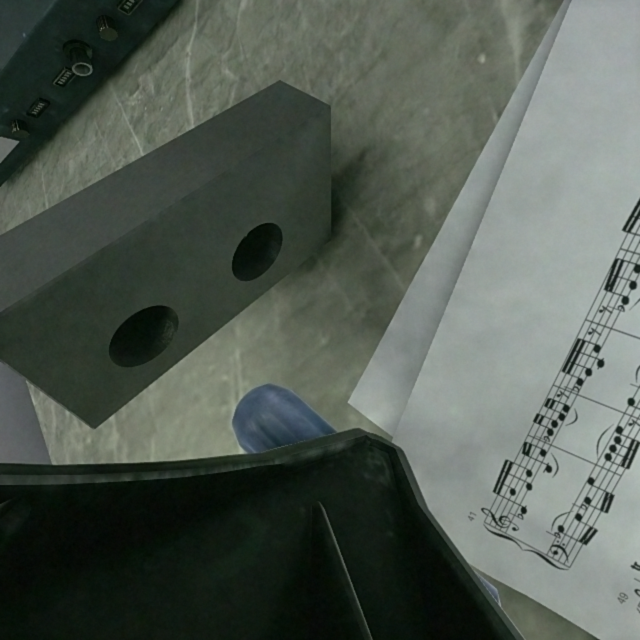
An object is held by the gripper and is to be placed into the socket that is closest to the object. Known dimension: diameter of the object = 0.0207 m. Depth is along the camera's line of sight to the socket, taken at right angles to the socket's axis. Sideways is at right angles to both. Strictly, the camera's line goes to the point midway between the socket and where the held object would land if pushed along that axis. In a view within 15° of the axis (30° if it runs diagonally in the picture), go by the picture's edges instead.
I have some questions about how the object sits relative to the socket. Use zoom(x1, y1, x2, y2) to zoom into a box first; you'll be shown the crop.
zoom(90, 250, 350, 510)
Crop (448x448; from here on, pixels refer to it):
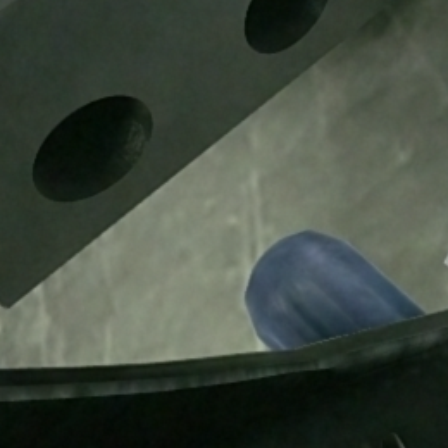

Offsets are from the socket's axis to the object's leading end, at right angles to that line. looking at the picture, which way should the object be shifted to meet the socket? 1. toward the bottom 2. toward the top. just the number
1

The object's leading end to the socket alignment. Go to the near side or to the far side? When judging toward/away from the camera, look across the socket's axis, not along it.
near side

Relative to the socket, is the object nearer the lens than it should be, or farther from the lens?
Farther

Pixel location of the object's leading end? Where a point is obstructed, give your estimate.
(274, 260)

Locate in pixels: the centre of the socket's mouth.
(96, 149)

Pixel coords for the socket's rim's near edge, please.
(63, 119)

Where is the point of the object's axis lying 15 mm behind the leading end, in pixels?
(336, 320)

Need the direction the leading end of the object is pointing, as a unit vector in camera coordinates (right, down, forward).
[-0.73, -0.57, 0.38]

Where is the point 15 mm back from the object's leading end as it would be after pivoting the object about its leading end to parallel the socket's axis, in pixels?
(336, 320)

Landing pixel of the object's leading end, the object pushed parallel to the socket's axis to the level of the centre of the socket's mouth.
(149, 139)

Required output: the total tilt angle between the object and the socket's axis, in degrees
1°
